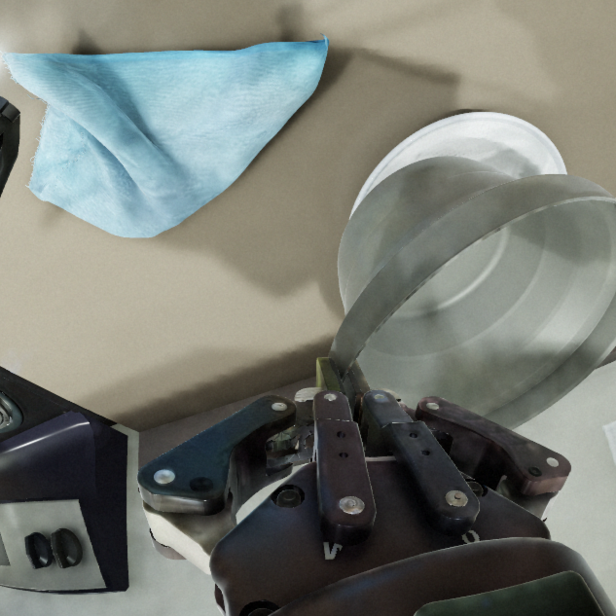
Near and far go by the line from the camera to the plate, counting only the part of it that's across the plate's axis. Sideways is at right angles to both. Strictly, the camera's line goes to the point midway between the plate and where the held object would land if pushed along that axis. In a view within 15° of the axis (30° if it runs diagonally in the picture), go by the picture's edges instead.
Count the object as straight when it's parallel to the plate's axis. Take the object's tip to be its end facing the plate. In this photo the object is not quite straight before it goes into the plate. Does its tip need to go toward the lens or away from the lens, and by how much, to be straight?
Toward the lens, 2°
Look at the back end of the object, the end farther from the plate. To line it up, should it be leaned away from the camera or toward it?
Away
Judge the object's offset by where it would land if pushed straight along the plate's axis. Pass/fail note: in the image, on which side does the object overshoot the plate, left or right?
Left
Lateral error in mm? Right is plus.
-33 mm
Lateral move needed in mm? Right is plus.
33 mm
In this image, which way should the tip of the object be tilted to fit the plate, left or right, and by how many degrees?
Right, 7 degrees
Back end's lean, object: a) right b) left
a
